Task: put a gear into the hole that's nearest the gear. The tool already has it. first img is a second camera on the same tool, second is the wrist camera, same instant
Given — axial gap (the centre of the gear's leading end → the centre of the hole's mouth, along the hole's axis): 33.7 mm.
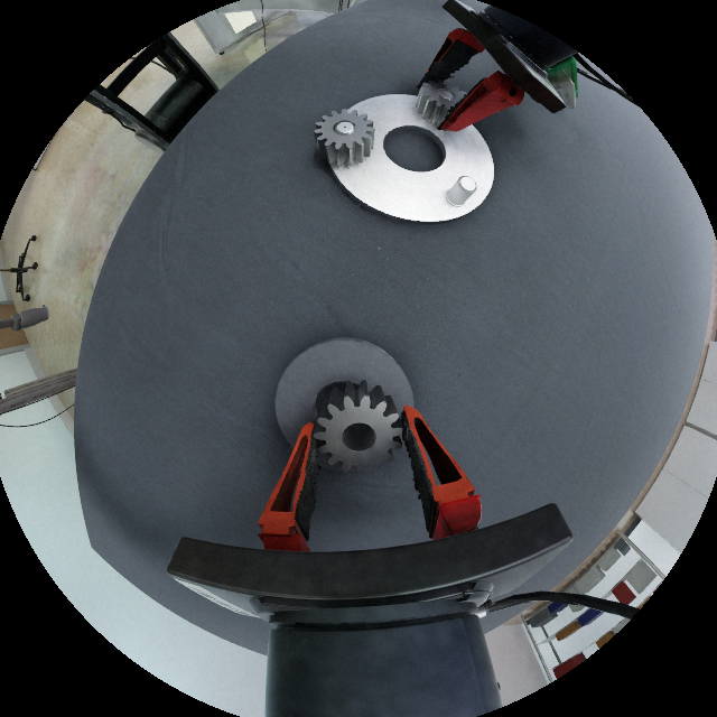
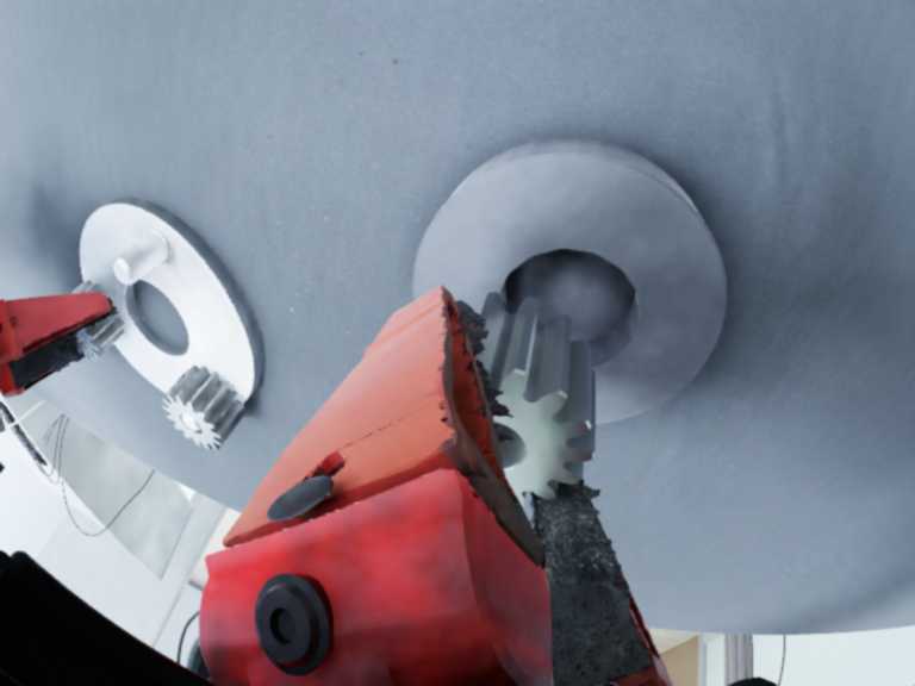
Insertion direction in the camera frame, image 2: [0.24, -0.60, 0.76]
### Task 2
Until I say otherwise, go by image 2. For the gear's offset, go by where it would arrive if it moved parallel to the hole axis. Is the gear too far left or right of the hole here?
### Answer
left
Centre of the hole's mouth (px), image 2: [568, 314]
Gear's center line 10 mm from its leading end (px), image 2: [499, 396]
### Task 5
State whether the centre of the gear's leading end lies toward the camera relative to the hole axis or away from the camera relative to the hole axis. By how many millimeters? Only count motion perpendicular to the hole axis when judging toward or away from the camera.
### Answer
Toward, 4.2 mm
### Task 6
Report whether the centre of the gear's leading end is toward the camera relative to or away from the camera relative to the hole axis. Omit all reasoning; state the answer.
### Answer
Toward
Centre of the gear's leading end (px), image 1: [358, 416]
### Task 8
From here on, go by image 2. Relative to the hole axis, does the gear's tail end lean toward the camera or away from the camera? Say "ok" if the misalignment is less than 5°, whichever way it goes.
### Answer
ok
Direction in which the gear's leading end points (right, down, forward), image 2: [0.23, -0.58, 0.78]
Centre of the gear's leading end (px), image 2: [506, 368]
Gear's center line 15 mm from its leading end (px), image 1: [358, 428]
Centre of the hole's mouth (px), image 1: [343, 411]
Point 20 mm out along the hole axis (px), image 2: [564, 356]
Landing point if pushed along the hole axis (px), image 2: [523, 295]
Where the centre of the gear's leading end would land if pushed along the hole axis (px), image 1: [358, 397]
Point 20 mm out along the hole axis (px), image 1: [341, 423]
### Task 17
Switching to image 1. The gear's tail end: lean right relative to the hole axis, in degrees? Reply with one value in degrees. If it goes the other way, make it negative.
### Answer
+1
